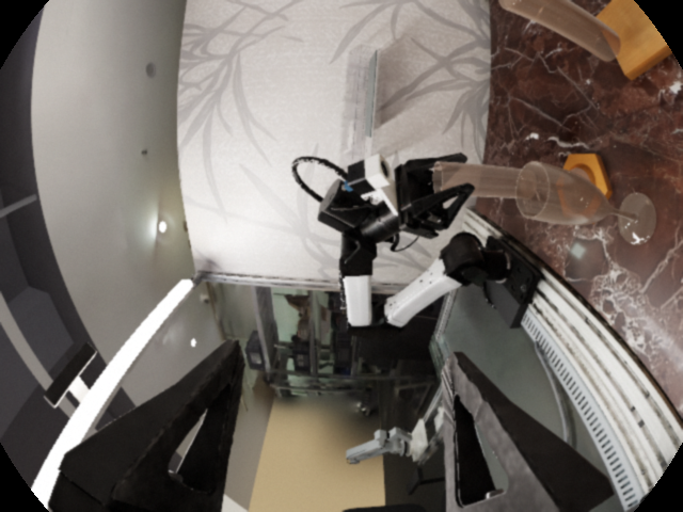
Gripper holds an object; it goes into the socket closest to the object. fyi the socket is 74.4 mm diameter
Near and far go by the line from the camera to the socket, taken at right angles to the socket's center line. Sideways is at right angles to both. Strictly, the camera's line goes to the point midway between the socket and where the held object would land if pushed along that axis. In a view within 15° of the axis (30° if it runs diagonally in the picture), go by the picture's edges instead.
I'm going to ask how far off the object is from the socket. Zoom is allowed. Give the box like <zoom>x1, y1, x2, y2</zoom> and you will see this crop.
<zoom>450, 110, 630, 290</zoom>
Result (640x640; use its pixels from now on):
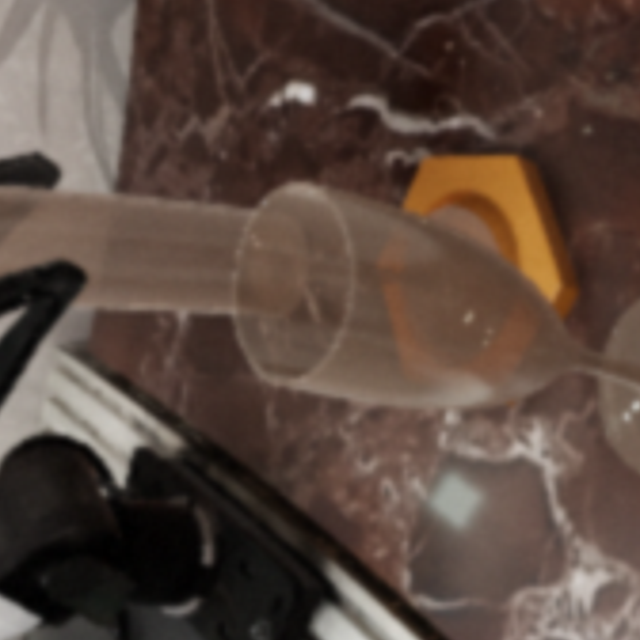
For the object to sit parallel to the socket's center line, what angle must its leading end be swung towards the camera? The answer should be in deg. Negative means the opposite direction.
-2
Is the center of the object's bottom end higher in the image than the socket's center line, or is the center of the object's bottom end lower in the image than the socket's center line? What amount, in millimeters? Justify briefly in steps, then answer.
Leading end at (452, 286), socket at (460, 272)
Gap along the axis ≈ 5.5 mm
Pushed straight in, it lands at (459, 288)
Its miss has a component of 15.9 px down in the image
Scale that way ≈ 2.21 px/mm
Offset = 15.9 / 2.21 = 7.2 mm
Final answer: Lower, 7.2 mm
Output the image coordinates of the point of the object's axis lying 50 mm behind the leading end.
(376, 275)
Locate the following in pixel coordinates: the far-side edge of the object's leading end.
(404, 271)
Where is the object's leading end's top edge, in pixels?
(459, 207)
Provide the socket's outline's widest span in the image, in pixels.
165 px
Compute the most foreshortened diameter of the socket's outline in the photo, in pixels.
113 px
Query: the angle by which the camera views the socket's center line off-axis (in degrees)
42°
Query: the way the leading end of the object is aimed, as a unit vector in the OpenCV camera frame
[1.00, -0.02, -0.08]
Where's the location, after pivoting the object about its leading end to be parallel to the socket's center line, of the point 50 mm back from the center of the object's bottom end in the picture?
(379, 265)
